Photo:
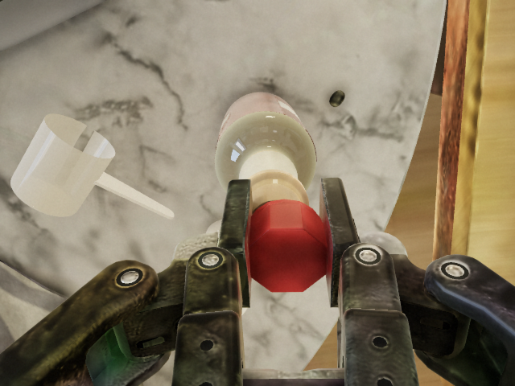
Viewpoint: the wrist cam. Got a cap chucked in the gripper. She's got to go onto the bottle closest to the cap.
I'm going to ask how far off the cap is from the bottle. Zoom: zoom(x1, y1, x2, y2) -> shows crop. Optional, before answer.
zoom(200, 160, 350, 310)
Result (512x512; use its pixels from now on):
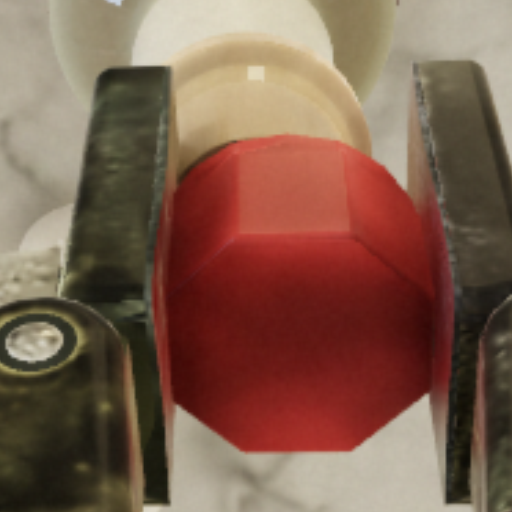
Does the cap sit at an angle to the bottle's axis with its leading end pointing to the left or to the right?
right
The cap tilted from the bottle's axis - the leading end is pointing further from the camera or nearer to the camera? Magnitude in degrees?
nearer, 13 degrees
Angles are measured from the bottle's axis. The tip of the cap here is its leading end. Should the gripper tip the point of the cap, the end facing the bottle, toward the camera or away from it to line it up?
Away from it
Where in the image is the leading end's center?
(289, 245)
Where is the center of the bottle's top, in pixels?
(256, 226)
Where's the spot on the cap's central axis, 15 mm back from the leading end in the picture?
(295, 351)
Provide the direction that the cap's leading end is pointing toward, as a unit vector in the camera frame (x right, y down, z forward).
[0.01, -0.51, 0.86]
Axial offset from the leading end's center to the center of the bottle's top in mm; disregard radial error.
6.3 mm
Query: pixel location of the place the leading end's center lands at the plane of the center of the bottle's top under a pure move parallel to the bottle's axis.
(284, 221)
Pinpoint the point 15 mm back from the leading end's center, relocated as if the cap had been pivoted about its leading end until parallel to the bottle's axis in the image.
(303, 313)
